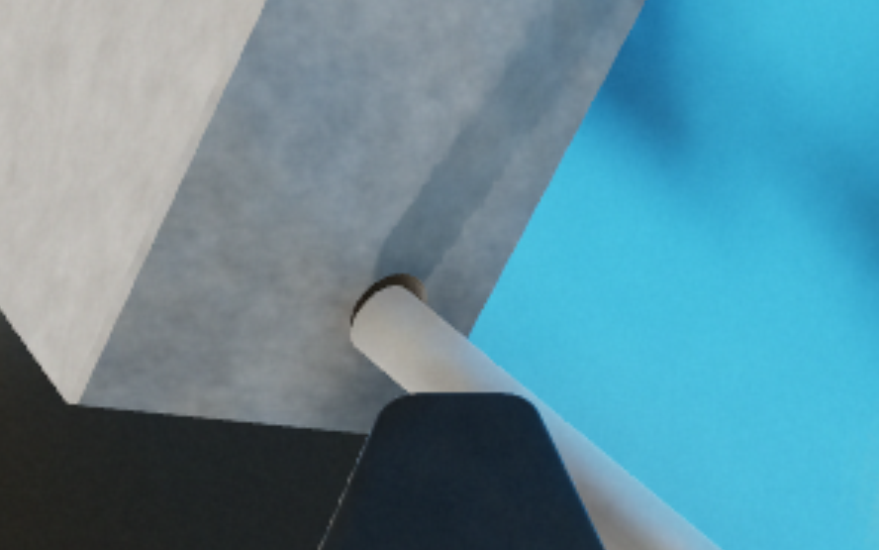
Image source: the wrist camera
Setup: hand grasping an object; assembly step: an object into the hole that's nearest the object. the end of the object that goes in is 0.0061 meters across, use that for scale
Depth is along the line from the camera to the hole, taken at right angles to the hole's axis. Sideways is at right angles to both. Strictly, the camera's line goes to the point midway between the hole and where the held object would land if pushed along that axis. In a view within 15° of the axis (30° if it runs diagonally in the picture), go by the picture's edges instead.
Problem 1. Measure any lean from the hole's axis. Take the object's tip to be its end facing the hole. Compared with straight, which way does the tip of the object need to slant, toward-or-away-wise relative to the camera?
Away from the camera
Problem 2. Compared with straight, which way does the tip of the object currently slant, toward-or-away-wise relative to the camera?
Toward the camera
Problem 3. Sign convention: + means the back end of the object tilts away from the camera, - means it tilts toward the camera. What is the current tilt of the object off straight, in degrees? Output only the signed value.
+13
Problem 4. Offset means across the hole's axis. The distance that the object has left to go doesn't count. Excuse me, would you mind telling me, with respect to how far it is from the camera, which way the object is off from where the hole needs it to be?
Too near the camera
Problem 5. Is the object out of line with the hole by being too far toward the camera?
Yes
